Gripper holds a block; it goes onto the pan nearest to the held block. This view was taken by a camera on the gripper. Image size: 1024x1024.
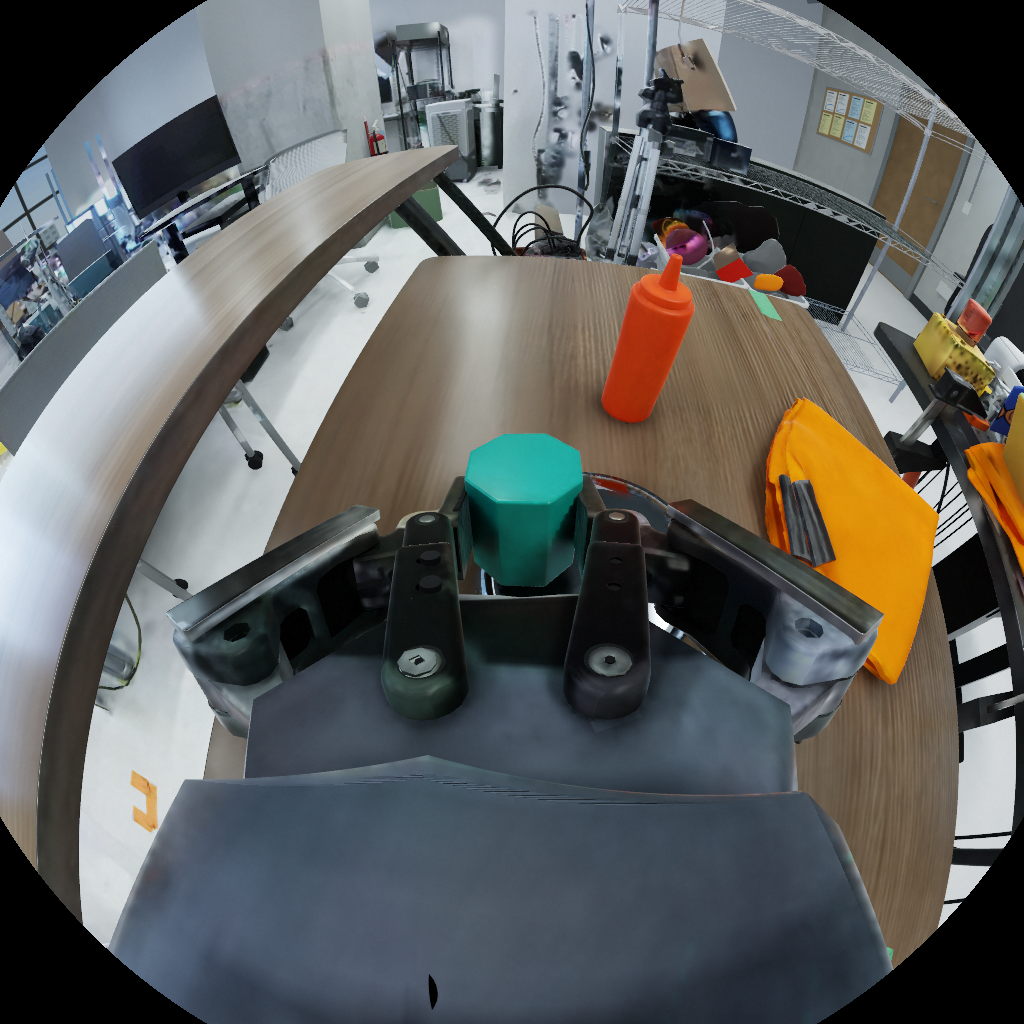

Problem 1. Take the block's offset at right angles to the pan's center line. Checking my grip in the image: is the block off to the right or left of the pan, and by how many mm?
Left, 30.4 mm
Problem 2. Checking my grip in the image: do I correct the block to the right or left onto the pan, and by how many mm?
Right, 30.4 mm
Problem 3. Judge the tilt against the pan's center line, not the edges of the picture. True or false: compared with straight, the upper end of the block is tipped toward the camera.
False
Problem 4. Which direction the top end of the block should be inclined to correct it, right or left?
It should be inclined to the right.
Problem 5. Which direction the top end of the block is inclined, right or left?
It is inclined to the left.
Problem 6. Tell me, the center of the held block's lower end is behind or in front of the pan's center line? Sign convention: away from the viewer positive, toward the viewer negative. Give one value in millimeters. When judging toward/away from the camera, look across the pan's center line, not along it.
-7.8
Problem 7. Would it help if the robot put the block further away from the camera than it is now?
Yes
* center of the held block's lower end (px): (524, 547)
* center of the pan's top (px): (597, 565)
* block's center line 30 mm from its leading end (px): (525, 487)
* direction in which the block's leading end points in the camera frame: [0.02, 0.74, 0.68]
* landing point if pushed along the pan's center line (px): (524, 567)
